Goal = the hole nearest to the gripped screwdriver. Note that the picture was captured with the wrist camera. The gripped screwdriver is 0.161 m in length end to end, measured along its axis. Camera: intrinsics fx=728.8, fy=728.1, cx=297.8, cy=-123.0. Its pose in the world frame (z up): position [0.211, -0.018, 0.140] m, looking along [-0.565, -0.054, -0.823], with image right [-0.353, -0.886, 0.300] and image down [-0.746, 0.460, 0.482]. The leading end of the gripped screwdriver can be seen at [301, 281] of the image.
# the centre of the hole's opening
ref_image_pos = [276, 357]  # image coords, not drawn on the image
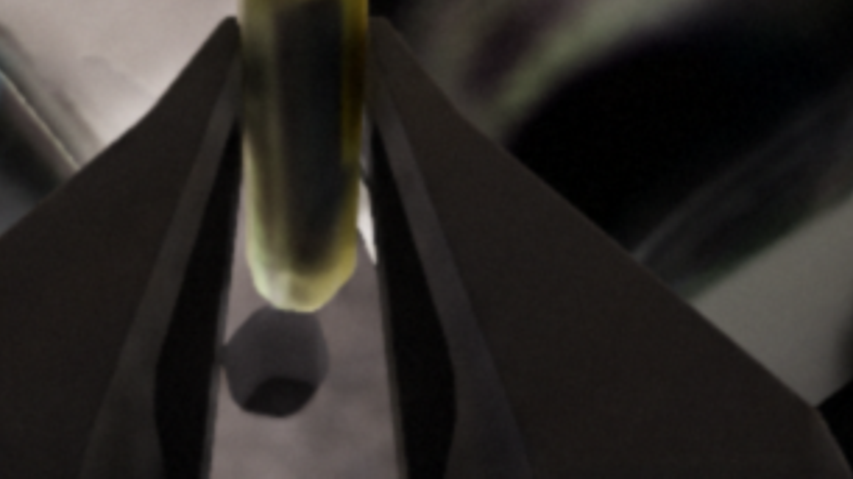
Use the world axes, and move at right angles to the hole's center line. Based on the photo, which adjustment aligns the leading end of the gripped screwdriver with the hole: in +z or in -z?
-z

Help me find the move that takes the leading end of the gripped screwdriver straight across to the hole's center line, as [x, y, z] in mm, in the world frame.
[1.4, 3.6, -8.1]

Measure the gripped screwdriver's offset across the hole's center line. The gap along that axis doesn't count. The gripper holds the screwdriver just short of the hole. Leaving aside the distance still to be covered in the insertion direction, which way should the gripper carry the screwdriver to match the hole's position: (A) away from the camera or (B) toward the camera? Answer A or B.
A

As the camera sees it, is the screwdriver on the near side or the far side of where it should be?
the near side

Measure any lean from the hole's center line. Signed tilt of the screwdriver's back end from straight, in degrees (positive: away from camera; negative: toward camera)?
+8.0°

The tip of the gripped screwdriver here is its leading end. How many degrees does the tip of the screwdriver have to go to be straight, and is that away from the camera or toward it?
8.0°, away from the camera

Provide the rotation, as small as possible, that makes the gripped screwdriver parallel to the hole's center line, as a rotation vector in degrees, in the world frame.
[-3, -7, 3]

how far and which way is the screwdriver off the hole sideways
5.7 mm right

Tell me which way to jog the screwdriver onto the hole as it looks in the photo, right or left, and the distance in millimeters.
Left, 5.7 millimeters

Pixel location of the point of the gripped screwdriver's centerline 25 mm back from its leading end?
[300, 177]

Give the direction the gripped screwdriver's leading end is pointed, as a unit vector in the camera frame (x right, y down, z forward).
[0.00, 0.92, 0.38]

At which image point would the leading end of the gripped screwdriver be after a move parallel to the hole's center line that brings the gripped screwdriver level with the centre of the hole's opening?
[304, 390]

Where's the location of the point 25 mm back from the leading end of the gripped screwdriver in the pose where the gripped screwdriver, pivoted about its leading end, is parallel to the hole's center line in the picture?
[298, 194]

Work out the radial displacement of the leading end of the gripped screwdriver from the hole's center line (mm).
9.0
